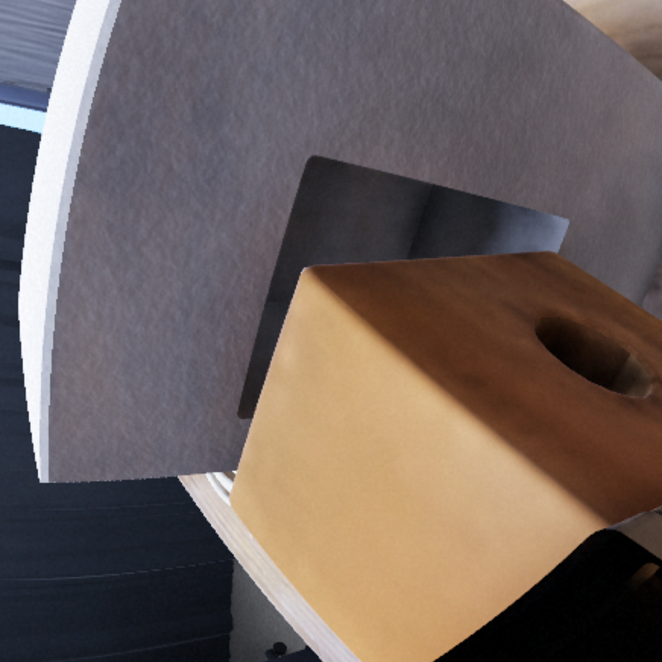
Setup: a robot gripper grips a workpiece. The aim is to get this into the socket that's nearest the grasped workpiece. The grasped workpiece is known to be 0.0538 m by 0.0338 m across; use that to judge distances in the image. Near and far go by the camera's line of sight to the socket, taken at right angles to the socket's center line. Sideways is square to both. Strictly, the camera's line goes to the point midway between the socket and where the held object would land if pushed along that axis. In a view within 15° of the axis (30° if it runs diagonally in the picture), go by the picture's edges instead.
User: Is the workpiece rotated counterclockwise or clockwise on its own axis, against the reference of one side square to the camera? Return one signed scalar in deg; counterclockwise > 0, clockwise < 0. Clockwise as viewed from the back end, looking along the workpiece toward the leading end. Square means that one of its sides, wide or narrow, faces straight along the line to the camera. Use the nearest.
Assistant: +33
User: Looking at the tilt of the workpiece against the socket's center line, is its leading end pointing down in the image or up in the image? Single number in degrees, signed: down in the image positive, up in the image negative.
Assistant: -2
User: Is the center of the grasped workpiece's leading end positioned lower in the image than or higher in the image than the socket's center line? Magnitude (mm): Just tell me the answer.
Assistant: 8 mm lower
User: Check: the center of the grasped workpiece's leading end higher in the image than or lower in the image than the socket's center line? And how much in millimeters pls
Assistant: 8 mm lower
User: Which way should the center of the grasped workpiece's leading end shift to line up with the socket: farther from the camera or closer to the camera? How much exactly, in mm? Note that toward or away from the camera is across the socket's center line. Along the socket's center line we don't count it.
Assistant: 7 mm farther
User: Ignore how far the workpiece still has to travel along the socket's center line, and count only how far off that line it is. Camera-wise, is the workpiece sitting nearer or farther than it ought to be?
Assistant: nearer
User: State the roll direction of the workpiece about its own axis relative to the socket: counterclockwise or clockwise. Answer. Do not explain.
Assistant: counterclockwise
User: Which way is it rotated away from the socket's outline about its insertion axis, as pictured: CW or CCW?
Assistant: CCW
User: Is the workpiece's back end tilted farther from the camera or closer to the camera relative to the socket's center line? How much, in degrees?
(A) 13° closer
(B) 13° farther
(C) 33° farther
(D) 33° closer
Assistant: B
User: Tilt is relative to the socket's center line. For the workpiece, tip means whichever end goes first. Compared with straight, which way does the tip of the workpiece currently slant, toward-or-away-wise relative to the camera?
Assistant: Toward the camera
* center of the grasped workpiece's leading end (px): (412, 359)
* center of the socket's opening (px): (429, 306)
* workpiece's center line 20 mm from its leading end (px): (522, 451)
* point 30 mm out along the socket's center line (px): (576, 409)
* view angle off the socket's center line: 50°
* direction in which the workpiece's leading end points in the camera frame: [-0.69, -0.49, 0.54]
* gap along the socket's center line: 9 mm
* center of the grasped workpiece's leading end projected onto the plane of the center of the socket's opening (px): (374, 327)
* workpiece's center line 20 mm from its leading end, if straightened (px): (515, 443)
